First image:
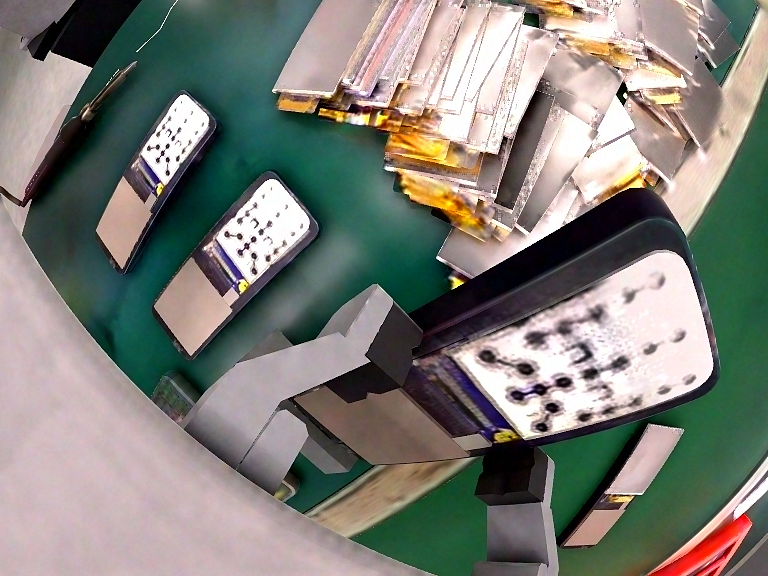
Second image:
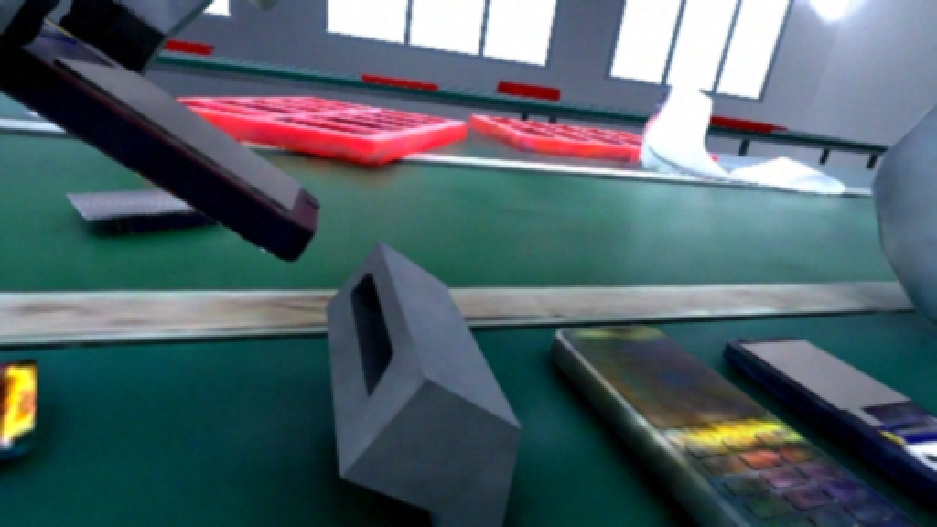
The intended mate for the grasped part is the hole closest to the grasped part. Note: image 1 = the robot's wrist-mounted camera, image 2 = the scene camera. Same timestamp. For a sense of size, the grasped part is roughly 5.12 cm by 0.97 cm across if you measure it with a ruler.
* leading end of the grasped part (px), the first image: [328, 424]
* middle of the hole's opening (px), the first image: [307, 404]
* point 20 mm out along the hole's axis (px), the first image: [323, 395]
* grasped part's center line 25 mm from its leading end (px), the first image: [364, 417]
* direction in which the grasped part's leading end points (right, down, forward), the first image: [-0.63, 0.42, 0.66]
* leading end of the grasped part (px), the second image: [311, 229]
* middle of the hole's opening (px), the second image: [369, 323]
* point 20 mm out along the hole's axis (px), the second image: [306, 288]
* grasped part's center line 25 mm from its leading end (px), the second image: [221, 171]
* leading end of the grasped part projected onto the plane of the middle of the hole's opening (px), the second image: [390, 279]
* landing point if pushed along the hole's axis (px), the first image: [306, 433]

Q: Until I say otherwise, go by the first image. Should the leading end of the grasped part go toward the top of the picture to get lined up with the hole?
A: yes

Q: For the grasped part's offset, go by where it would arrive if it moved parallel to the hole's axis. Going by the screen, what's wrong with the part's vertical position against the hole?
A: It's low

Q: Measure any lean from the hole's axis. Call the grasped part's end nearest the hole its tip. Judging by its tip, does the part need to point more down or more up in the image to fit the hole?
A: down

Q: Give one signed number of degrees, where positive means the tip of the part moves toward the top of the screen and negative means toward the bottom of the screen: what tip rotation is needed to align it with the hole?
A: -6

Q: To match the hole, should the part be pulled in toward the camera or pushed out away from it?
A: Pushed out

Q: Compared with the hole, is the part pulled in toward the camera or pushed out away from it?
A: Pulled in

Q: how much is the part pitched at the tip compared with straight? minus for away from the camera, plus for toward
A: +4°

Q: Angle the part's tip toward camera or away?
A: away

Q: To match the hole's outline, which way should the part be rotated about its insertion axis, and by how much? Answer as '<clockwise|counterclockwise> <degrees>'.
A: clockwise 5
